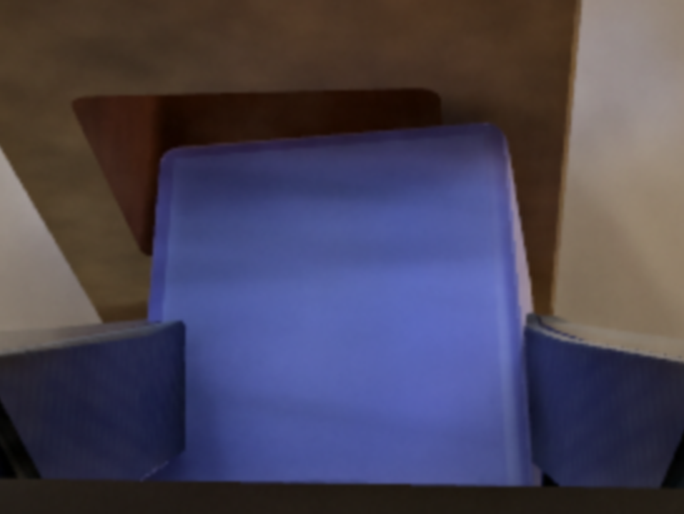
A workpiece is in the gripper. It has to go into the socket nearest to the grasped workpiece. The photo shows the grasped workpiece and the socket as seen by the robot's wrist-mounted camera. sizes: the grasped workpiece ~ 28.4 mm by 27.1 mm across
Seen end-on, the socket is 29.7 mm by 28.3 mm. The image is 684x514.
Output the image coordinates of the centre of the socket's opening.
(273, 182)
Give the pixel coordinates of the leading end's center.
(355, 212)
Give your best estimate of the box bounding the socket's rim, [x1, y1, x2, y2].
[66, 87, 450, 257]
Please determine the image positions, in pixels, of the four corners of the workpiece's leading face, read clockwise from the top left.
(156, 142), (503, 113), (529, 273), (238, 290)
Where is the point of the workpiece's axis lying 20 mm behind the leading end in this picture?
(357, 447)
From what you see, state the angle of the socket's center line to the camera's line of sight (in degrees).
63.3°
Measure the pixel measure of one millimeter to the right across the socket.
12.0
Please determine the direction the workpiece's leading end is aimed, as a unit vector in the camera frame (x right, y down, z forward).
[0.05, -0.81, 0.58]
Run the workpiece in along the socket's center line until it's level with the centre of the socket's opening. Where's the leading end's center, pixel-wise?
(355, 203)
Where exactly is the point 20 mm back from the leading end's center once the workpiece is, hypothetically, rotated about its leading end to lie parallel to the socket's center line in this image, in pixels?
(353, 449)
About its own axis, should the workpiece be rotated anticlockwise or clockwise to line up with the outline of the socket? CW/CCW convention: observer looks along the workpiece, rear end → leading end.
Clockwise
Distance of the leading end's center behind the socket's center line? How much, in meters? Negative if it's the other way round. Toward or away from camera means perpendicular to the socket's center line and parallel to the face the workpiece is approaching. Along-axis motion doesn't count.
0.003
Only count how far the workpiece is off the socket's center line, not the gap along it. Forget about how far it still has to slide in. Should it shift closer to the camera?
Yes
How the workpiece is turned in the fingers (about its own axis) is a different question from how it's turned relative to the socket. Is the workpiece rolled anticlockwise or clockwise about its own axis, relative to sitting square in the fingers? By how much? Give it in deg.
Anticlockwise, 8.7°
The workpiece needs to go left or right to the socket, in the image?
Left
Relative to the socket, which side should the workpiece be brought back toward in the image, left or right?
Left
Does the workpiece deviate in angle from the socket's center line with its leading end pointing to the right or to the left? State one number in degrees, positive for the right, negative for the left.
-1.0
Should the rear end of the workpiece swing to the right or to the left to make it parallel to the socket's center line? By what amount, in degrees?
Left, 1.0°
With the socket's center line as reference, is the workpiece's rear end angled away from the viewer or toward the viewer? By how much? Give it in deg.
Toward, 1.3°
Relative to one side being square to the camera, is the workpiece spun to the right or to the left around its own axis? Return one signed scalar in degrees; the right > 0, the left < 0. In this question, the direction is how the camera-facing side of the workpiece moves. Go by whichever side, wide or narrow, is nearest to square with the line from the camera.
-9.2
